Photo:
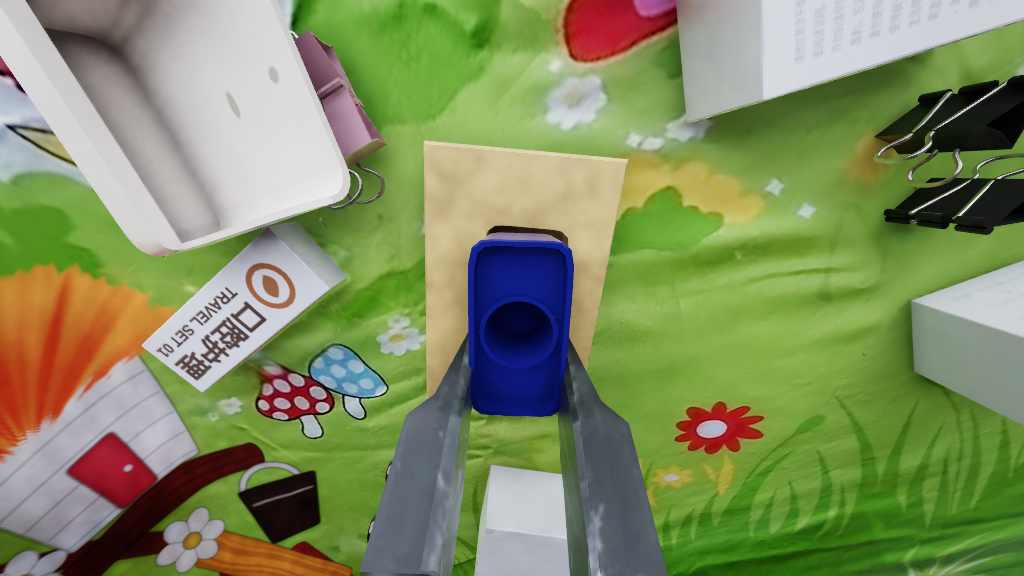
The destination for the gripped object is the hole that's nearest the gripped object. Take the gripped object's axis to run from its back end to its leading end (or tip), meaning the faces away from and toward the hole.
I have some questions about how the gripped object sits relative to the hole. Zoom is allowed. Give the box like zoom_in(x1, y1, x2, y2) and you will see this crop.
zoom_in(360, 160, 620, 420)
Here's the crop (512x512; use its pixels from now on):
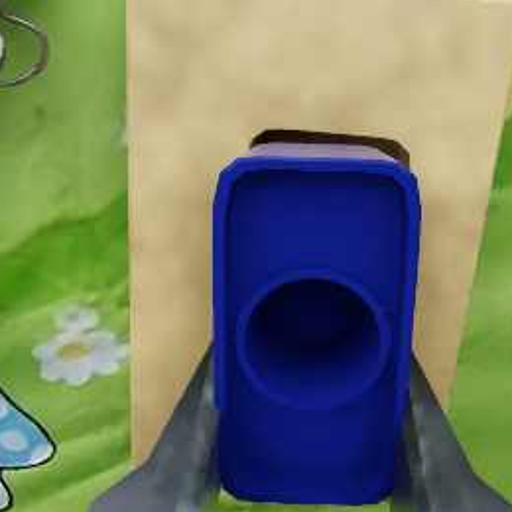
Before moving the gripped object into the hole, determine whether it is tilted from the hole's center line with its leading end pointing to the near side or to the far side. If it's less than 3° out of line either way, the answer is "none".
far side
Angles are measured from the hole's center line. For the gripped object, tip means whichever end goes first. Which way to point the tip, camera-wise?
Toward the camera.
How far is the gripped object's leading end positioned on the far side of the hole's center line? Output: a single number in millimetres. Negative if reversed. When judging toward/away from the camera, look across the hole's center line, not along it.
0
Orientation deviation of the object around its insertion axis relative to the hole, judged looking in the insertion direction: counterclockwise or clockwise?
counterclockwise
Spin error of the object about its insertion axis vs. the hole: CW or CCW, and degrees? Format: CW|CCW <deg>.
CCW 3
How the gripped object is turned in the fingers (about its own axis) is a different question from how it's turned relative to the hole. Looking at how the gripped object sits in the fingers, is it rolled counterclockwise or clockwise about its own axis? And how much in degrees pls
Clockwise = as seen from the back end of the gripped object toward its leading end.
1° counterclockwise
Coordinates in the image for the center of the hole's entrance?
(316, 280)
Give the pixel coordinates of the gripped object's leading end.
(311, 283)
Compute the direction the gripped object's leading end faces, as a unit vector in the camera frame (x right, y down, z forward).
[0.01, -0.28, 0.96]
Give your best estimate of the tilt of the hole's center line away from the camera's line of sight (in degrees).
23
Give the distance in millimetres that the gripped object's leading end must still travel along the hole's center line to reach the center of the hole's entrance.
2 mm
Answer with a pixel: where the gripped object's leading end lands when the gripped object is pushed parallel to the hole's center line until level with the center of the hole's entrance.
(311, 278)
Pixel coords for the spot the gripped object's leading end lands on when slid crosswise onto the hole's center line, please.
(316, 284)
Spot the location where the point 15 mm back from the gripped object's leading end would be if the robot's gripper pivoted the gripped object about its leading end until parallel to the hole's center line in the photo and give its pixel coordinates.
(312, 324)
